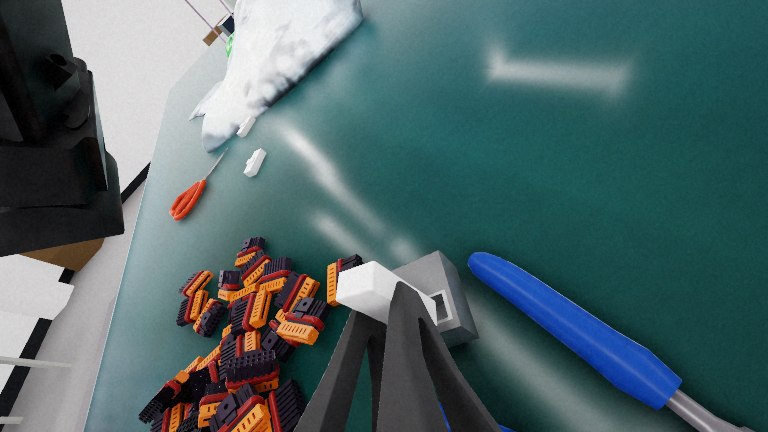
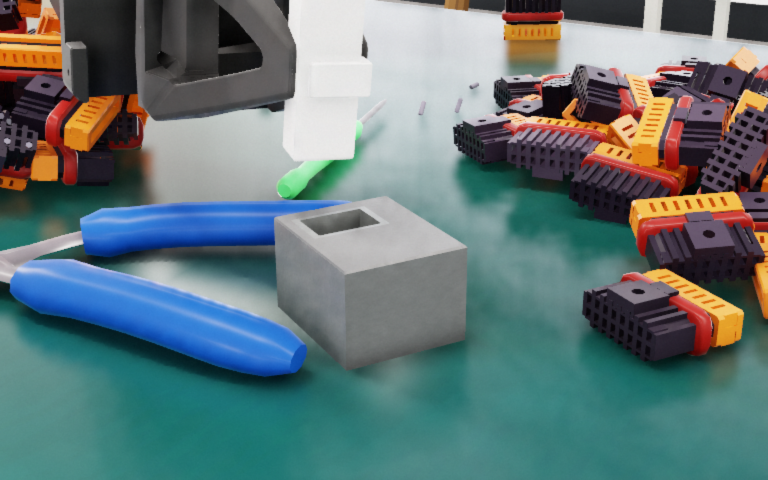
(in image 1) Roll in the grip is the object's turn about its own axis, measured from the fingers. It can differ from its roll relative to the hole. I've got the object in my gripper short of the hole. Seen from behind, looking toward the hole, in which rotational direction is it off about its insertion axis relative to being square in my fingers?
Clockwise
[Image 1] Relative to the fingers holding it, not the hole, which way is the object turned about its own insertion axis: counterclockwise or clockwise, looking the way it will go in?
Clockwise
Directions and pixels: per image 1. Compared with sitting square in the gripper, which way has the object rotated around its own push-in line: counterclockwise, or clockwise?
It has rotated clockwise, by 7.6 degrees.
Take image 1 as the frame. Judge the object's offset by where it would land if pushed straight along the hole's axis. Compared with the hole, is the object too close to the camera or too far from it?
Too close
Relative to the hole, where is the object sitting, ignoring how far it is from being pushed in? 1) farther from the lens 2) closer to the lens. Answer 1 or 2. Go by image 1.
2
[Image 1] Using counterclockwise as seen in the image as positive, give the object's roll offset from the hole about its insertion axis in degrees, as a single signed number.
-8.7
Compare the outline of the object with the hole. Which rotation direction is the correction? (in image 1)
Counterclockwise
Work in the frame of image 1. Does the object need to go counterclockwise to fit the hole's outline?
Yes
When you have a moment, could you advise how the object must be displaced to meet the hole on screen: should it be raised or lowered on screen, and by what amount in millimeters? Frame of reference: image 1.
Raised, 4.9 mm
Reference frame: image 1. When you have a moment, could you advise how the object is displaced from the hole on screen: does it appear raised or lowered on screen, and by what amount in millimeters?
Lowered, 4.9 mm
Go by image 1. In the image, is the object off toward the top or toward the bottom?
Bottom
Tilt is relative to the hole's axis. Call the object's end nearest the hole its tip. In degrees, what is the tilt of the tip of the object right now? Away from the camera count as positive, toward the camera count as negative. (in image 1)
-5.0°
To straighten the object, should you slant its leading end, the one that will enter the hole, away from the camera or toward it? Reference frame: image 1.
away
